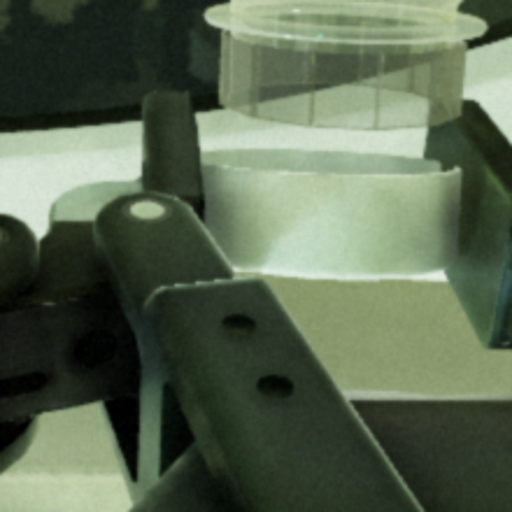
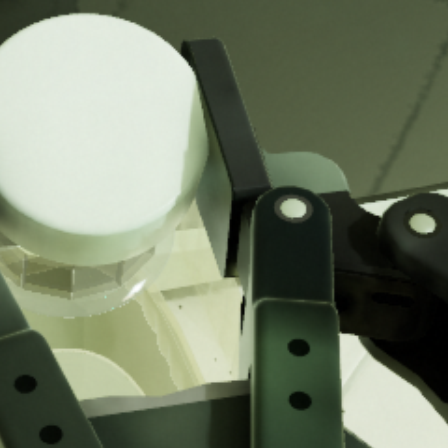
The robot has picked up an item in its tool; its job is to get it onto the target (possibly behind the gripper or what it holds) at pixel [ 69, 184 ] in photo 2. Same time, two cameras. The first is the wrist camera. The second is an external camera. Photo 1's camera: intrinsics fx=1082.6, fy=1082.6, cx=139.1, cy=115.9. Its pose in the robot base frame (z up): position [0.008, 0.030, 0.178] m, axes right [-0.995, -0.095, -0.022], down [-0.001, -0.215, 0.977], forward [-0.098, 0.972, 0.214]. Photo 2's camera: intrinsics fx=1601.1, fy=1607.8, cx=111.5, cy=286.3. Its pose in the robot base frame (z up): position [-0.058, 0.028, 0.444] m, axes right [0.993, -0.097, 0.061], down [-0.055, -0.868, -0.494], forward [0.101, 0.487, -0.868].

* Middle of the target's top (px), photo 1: (337, 103)
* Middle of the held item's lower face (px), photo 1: (319, 160)
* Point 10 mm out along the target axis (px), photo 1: (333, 170)
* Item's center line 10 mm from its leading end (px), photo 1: (316, 228)
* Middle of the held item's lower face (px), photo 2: (83, 155)
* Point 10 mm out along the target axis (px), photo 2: (71, 152)
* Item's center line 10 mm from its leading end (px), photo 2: (88, 129)
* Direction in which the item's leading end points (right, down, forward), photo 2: [-0.10, 0.35, 0.93]
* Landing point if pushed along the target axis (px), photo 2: (81, 183)
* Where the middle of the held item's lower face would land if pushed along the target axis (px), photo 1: (322, 103)
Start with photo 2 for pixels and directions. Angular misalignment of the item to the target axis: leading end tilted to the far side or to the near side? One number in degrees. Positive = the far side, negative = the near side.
+9
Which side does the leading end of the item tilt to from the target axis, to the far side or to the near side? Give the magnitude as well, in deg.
9° to the far side
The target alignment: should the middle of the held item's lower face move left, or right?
Left
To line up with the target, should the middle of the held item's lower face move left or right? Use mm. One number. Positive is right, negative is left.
-2
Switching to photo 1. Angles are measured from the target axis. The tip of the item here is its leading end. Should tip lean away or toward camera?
toward
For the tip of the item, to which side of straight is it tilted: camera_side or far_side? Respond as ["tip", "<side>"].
["tip", "far_side"]
